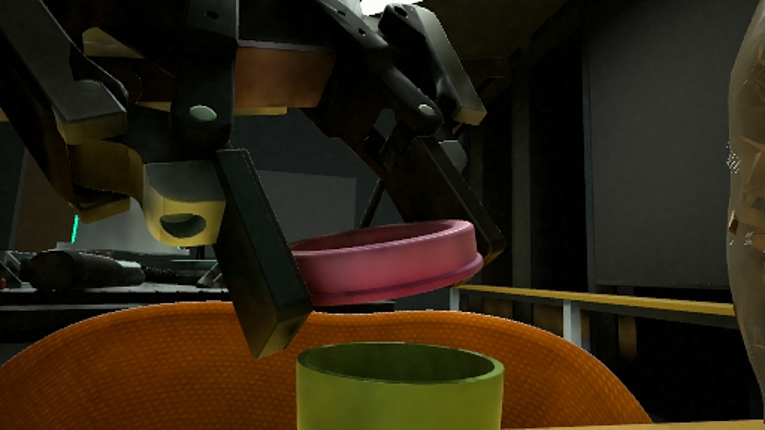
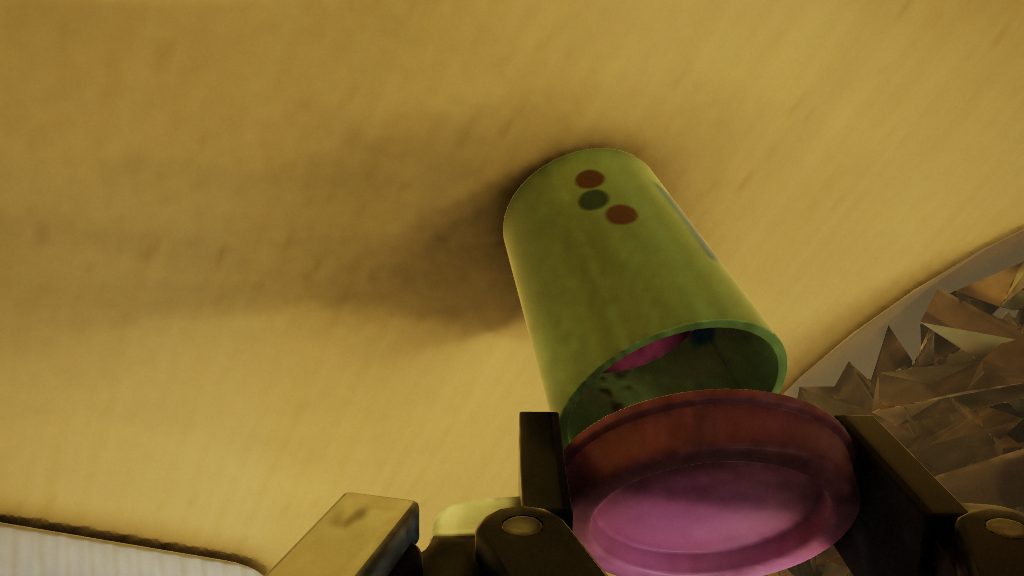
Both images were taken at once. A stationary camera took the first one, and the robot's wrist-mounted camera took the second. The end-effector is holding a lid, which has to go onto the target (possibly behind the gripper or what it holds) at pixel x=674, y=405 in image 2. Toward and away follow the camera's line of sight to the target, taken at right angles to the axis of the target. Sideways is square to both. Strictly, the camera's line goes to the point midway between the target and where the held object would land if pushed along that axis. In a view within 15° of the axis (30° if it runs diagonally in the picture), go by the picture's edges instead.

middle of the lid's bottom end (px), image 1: [376, 274]
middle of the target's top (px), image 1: [399, 357]
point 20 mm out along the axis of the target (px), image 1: [402, 267]
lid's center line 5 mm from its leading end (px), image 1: [373, 253]
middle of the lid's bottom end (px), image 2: [701, 473]
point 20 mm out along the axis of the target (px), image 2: [718, 496]
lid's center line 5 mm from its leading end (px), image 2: [705, 500]
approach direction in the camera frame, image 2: [-0.26, -0.69, 0.67]
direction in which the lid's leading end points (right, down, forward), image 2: [-0.01, -0.75, 0.66]
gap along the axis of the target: 18.0 mm
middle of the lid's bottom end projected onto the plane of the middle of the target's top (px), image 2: [661, 390]
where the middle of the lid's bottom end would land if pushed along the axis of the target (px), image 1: [373, 354]

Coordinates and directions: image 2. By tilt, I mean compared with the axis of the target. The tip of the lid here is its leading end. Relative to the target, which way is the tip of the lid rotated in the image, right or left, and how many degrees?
Right, 15 degrees

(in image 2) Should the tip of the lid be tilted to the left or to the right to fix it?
The tip should be tilted to the left.

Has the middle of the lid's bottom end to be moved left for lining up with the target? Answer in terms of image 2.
no

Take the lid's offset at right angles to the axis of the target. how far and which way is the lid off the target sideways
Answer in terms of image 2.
0.9 mm left

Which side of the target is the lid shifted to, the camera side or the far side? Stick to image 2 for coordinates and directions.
The camera side, 6.3 mm.

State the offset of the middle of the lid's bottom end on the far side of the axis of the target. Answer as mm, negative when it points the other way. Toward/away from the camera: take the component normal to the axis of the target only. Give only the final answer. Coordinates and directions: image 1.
2.5

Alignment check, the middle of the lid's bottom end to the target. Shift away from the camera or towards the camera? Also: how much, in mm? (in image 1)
towards, 2.5 mm

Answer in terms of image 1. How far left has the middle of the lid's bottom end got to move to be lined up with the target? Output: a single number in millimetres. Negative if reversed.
-5.9

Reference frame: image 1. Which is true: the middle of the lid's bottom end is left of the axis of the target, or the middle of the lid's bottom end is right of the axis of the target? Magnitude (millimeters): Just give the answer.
left, 5.9 mm
